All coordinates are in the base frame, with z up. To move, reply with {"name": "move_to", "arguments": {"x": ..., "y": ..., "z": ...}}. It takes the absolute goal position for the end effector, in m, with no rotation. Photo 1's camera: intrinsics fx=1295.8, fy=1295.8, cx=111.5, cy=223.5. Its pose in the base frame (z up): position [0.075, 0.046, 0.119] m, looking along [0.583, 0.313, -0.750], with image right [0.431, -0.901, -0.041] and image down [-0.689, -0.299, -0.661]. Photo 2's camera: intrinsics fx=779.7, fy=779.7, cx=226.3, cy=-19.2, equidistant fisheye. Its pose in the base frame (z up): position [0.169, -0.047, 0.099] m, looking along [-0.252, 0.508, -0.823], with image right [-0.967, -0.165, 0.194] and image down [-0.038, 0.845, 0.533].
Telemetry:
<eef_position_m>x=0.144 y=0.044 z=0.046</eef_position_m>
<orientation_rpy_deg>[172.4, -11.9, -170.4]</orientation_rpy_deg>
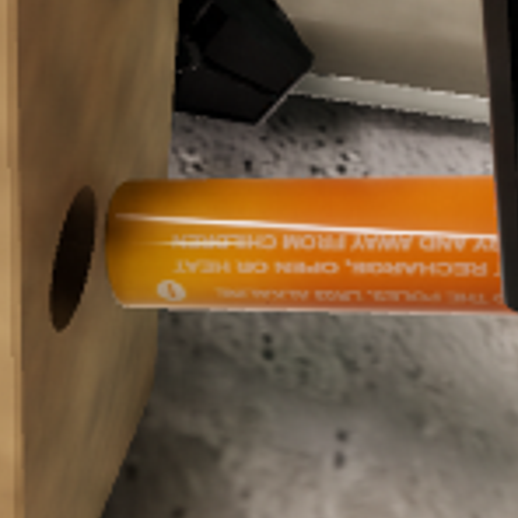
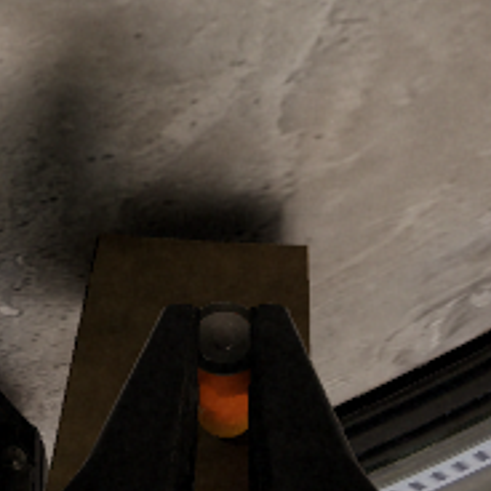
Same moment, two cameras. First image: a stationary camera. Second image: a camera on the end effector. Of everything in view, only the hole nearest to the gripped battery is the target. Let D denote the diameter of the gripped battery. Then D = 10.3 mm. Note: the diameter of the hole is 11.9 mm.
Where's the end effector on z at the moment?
0.046
